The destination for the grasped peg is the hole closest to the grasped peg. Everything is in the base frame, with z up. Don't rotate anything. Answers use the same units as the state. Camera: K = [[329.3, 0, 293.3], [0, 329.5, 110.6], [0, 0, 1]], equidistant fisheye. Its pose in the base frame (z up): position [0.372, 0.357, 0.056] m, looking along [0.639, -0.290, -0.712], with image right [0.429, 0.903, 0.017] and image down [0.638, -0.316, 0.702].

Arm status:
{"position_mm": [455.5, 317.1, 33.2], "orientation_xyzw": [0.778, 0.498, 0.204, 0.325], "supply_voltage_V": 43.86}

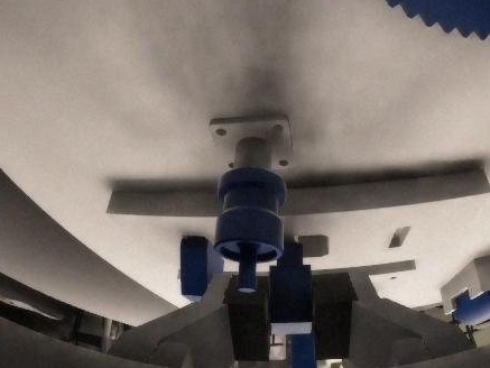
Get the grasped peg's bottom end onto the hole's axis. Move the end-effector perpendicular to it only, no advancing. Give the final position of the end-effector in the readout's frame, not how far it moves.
[459.8, 323.3, 33.2]
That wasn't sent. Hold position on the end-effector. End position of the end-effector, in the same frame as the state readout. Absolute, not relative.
[455.5, 317.1, 33.2]
